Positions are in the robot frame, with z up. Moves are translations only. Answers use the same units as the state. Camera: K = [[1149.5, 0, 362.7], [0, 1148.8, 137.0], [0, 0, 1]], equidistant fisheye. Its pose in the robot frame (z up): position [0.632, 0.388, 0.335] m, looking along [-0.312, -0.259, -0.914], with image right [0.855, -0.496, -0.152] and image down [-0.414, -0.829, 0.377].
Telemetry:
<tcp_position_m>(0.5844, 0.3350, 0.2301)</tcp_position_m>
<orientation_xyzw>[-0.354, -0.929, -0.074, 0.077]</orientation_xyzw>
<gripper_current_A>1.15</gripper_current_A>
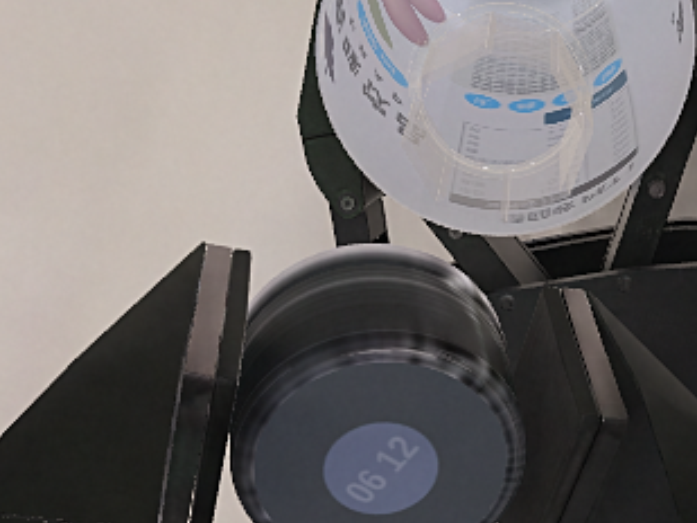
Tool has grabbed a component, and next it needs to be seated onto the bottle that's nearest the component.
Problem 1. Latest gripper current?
1.15 A
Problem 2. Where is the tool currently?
(0.5844, 0.3350, 0.2301)
